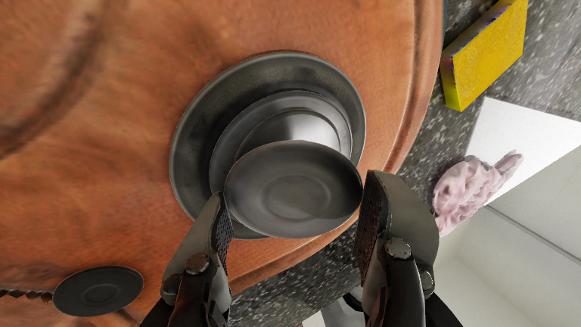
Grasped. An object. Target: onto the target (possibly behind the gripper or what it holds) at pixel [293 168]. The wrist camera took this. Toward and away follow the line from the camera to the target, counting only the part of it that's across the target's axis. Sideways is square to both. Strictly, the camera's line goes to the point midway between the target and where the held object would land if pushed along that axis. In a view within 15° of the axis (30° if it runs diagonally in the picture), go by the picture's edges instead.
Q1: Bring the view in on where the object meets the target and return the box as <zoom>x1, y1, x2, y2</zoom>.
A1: <zoom>160, 60, 400, 300</zoom>
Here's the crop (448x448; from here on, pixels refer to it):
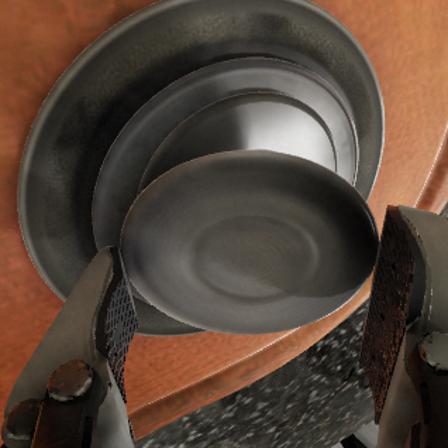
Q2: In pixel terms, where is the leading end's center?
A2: (249, 254)
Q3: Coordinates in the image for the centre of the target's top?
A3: (248, 202)
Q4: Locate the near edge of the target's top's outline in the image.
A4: (190, 123)
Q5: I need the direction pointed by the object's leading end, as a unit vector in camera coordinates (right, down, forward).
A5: [0.00, -0.63, 0.78]
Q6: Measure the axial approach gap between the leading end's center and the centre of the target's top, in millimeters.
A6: 21.5
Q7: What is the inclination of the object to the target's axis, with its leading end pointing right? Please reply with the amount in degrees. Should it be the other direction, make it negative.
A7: 24
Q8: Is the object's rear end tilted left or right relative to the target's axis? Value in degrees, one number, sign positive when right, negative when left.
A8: -24
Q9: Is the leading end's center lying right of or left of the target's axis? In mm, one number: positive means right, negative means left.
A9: -10.0
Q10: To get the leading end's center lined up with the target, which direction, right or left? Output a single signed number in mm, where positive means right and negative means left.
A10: 10.0
